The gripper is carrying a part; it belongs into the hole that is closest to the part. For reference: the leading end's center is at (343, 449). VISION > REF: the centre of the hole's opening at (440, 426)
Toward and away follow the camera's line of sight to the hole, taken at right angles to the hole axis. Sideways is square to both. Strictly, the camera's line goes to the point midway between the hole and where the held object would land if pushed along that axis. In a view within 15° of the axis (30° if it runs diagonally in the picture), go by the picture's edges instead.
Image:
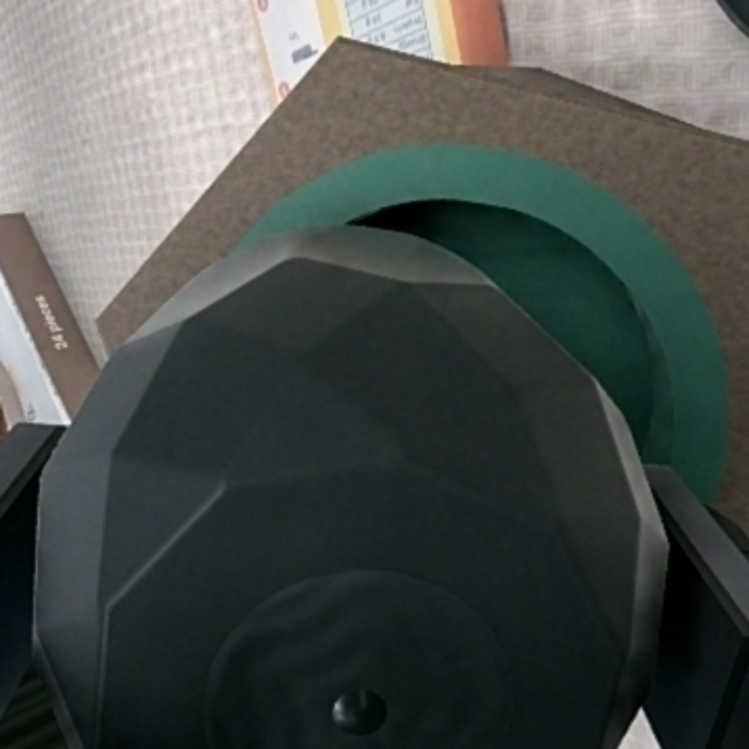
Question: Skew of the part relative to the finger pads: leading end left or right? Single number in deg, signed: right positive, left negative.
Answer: -1
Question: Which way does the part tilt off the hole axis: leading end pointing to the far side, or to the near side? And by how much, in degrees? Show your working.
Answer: Leading end at (343, 449)
50 mm back along its center line: (353, 611)
If it were straight, that would be at (243, 612)
The difference has a component of 40.8 px to the near side
At about 8.14 px/mm, that's 40.8 / 8.14 = 5.0 mm
Its back end leans asin(5.0 / 50) = 6° that way, so its leading end points to the far side
Answer: far side, 6 degrees
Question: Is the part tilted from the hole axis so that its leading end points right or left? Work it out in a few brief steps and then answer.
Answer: Leading end at (343, 449)
50 mm back along its center line: (353, 611)
If it were straight, that would be at (243, 612)
The difference has a component of 100.5 px right
At about 9.52 px/mm, that's 100.5 / 9.52 = 10.6 mm
Its back end leans asin(10.6 / 50) = 12° that way, so its leading end points left
Answer: left
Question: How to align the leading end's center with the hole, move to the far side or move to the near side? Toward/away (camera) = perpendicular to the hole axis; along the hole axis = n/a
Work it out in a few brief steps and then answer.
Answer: Leading end at (343, 449), hole at (440, 426)
Gap along the axis ≈ 11.0 mm
Pushed straight in, it lands at (356, 428)
Its miss has a component of 37.0 px to the far side
Scale that way ≈ 5.22 px/mm
Offset = 37.0 / 5.22 = 7.1 mm
Answer: near side
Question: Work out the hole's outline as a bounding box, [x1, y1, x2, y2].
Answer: [229, 198, 673, 622]
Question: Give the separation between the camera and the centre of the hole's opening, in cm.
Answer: 13.6 cm
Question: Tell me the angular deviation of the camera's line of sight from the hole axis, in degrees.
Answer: 19 degrees
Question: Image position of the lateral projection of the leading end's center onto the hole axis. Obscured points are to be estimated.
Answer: (434, 447)
